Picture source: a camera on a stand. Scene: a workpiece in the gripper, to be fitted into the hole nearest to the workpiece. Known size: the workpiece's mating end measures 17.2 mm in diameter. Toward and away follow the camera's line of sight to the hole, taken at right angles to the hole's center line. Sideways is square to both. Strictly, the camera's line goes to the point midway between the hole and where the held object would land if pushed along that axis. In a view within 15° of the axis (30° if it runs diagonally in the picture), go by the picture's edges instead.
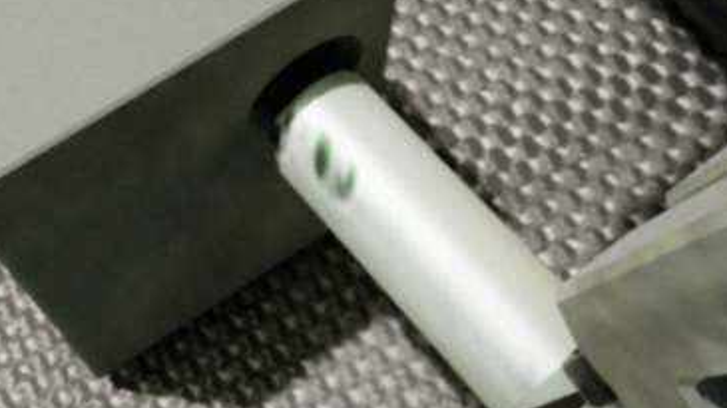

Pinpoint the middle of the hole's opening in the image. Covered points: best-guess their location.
(306, 84)
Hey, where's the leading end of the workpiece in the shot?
(308, 111)
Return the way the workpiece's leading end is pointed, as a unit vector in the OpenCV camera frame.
[-0.59, -0.68, 0.43]
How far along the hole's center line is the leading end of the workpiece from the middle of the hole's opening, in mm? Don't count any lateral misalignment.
1.6 mm
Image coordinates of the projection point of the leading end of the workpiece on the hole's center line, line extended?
(313, 93)
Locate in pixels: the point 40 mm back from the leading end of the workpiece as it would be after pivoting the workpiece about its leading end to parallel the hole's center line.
(499, 354)
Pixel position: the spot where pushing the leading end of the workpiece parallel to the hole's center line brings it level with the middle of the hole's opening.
(301, 103)
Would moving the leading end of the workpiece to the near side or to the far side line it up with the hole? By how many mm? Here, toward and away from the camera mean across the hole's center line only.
near side, 4.5 mm
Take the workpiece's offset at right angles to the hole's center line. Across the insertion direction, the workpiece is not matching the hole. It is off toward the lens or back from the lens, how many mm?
Back from the lens, 4.5 mm.
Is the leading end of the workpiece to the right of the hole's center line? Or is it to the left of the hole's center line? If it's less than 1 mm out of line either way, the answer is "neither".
left
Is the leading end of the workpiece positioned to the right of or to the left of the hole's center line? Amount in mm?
left, 2.2 mm
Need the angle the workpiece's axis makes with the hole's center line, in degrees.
5 degrees
